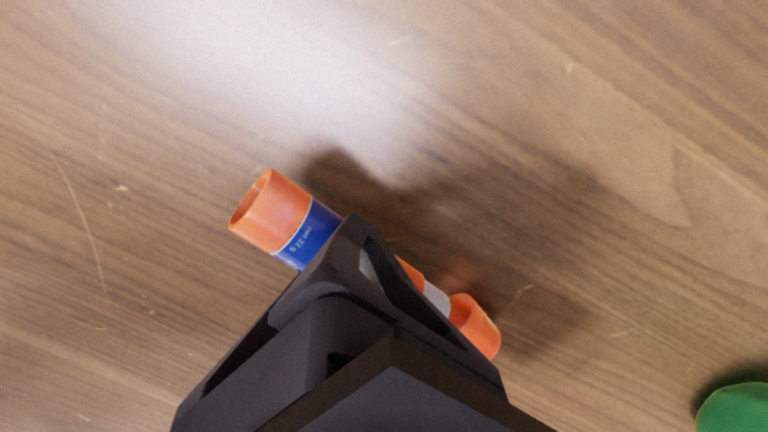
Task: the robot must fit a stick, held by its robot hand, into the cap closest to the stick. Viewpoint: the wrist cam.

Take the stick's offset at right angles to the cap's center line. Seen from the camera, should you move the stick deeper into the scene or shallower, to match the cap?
Deeper
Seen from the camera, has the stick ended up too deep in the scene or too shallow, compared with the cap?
Too shallow
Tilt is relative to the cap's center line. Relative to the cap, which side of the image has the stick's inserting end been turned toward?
Right
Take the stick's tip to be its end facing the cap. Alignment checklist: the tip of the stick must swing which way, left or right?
left
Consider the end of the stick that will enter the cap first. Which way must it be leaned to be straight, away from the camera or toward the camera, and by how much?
Toward the camera, 6.7°
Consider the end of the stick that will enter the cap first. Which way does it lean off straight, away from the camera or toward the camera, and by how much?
Away from the camera, 6.7°
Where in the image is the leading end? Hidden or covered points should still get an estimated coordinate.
(430, 315)
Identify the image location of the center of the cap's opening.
(449, 314)
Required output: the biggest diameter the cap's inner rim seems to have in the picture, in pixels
53 px
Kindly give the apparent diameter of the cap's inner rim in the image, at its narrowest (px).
30 px
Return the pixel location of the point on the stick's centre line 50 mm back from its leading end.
(347, 261)
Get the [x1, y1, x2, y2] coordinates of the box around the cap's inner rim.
[428, 294, 472, 336]
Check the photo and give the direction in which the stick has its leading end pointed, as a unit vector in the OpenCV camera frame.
[0.72, 0.54, 0.42]
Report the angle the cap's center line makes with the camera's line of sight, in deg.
56.3°
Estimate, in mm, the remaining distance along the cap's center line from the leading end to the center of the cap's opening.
11 mm
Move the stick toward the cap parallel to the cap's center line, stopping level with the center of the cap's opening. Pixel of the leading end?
(444, 331)
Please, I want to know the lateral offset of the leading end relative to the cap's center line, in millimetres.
10 mm
